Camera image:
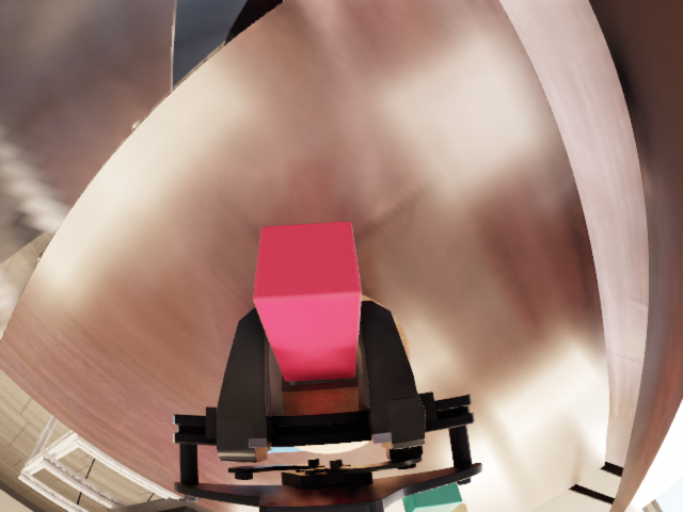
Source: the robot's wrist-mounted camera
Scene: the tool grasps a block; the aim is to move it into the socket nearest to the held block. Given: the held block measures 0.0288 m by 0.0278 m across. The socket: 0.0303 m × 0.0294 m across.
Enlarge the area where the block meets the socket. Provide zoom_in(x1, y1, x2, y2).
zoom_in(220, 170, 440, 390)
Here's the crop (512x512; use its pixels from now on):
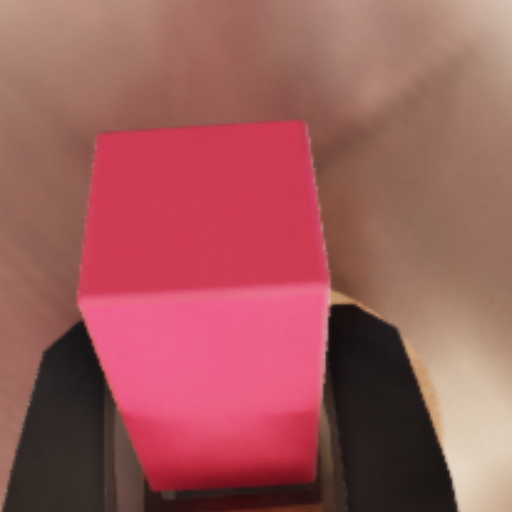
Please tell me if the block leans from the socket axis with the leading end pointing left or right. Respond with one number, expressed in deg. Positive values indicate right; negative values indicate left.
-1
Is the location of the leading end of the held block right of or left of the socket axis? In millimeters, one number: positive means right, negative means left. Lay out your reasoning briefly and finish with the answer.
Leading end at (229, 420), socket at (241, 424)
Gap along the axis ≈ 2.9 mm
Pushed straight in, it lands at (231, 428)
Its miss has a component of 10.7 px left
Scale that way ≈ 5.39 px/mm
Offset = 10.7 / 5.39 = 2.0 mm
Answer: -2.0
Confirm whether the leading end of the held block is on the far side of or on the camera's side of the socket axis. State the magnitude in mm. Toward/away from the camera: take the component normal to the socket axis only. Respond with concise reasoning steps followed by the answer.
Leading end at (229, 420), socket at (241, 424)
Gap along the axis ≈ 2.9 mm
Pushed straight in, it lands at (231, 428)
Its miss has a component of 1.9 px towards the camera
Scale that way ≈ 4.56 px/mm
Offset = 1.9 / 4.56 = 0.4 mm
Answer: camera's side, 0.4 mm
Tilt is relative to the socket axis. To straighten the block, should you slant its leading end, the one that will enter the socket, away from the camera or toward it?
toward
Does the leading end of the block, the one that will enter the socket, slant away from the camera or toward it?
away
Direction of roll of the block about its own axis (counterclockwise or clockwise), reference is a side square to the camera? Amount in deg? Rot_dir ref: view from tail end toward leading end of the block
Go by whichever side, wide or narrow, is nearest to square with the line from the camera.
clockwise, 5°
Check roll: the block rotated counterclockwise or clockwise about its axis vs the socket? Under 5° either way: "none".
none
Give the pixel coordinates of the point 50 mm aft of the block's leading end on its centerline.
(206, 253)
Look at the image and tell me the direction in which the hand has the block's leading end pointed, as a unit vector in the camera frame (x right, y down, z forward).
[0.00, 0.67, 0.75]
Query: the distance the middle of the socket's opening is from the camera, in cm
14.9 cm
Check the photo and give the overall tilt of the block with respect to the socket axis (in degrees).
5°
